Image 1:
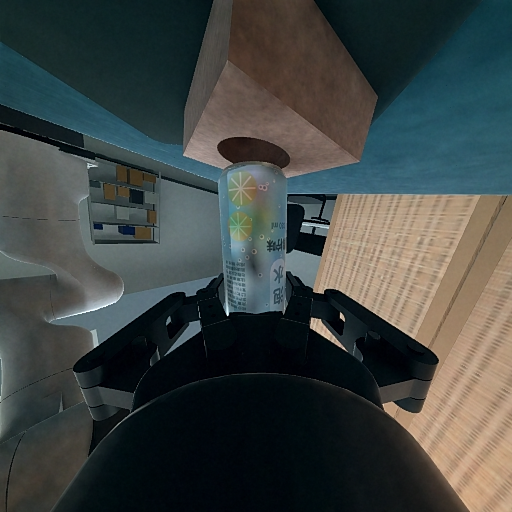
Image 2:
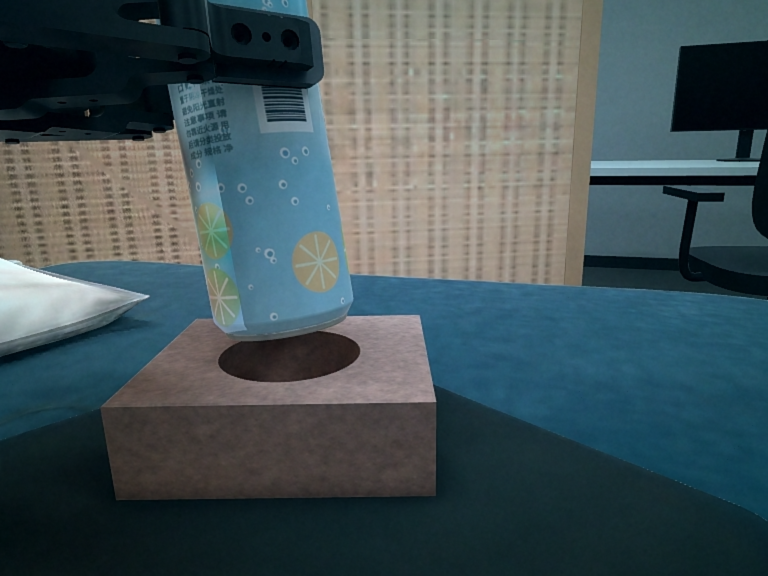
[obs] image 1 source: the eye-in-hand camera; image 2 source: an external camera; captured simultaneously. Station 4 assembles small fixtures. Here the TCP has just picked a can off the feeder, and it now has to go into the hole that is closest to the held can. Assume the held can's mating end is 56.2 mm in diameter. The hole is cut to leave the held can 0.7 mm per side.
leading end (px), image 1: [252, 173]
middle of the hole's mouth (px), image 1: [254, 157]
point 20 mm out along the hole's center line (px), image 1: [250, 184]
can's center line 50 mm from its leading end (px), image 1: [253, 236]
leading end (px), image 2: [288, 326]
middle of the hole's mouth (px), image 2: [290, 353]
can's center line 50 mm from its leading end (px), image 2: [267, 202]
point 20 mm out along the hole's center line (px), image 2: [287, 306]
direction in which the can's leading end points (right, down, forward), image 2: [0.14, 0.98, 0.14]
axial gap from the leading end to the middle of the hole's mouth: 11.7 mm
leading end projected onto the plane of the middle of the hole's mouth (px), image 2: [289, 352]
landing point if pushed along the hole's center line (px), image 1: [254, 157]

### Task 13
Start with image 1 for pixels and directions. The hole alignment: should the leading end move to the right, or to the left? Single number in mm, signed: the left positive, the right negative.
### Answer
0.4

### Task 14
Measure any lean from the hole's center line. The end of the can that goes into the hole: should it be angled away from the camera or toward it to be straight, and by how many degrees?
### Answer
Toward the camera, 3°

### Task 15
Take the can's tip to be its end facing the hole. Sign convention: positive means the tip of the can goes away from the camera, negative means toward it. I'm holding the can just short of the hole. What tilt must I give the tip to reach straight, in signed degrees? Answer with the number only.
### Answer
-3

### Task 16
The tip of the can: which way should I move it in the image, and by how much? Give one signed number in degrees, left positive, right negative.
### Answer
-9°

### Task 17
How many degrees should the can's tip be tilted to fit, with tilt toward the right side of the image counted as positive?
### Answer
9°

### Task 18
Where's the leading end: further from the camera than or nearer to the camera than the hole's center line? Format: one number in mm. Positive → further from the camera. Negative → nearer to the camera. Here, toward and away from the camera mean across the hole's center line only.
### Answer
-0.2
